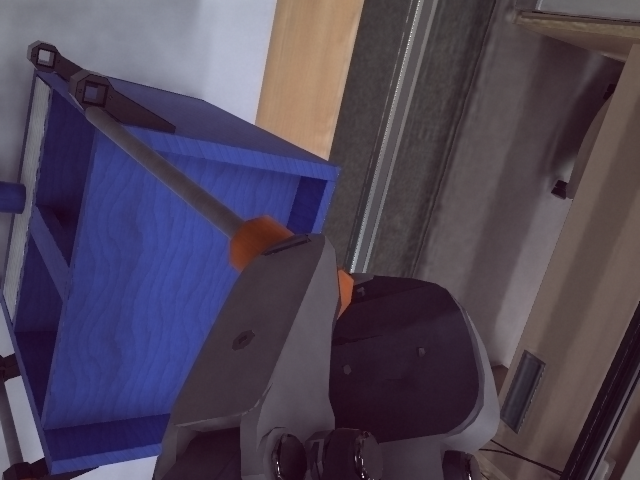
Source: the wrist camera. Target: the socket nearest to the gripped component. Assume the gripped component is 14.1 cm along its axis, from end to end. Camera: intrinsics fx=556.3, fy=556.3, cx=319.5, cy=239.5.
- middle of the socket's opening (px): (95, 94)
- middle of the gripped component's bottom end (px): (89, 111)
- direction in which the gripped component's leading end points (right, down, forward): [-0.63, -0.44, 0.64]
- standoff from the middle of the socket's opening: 2 mm
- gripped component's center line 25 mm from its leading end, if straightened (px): (107, 126)
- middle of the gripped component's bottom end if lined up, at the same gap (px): (96, 95)
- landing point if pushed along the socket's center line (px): (88, 109)
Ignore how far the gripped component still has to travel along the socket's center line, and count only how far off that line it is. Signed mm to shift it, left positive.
-4 mm
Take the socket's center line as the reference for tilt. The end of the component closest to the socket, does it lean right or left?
It leans left.
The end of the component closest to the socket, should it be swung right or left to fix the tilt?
It should be swung right.
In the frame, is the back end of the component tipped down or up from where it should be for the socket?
down
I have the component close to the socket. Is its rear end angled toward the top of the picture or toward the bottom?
Bottom
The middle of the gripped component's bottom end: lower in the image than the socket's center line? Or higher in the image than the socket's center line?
lower
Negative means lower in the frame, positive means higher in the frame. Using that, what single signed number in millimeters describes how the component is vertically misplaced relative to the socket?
-5 mm
